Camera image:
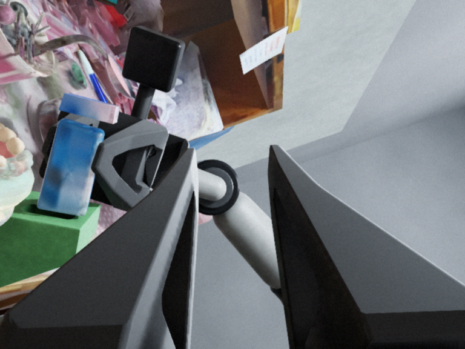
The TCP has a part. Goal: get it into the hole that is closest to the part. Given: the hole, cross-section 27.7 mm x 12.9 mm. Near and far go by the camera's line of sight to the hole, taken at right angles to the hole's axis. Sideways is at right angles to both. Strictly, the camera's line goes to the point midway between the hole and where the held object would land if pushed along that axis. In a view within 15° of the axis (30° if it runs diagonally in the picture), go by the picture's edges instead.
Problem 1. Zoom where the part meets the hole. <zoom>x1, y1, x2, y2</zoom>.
<zoom>0, 70, 220, 290</zoom>
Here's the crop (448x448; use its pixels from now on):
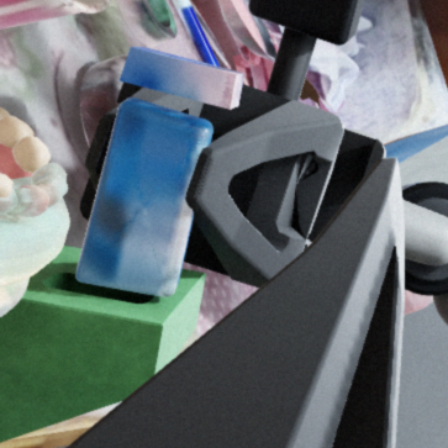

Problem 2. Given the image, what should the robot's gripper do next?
Twist the part 7° clockwise, as seen from its back end. Shift the part 6 mm to the left and 3 mm away from the viewer. Then push it straight in.

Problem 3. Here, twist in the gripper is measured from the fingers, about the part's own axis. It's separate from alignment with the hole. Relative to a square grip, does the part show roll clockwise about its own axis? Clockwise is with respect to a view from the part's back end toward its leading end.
no

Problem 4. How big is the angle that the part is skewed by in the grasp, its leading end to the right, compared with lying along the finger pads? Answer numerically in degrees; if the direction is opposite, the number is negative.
4

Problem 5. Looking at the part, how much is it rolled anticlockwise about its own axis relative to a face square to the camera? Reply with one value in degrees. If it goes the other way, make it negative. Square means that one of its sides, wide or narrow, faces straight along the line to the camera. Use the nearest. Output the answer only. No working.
-8
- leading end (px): [126, 287]
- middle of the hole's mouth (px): [101, 287]
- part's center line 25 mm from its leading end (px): [142, 202]
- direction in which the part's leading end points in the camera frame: [-0.27, 0.94, 0.19]
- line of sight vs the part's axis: 68°
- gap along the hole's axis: 2 mm
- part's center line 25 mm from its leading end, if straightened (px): [141, 201]
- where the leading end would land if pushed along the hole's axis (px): [125, 294]
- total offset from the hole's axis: 7 mm
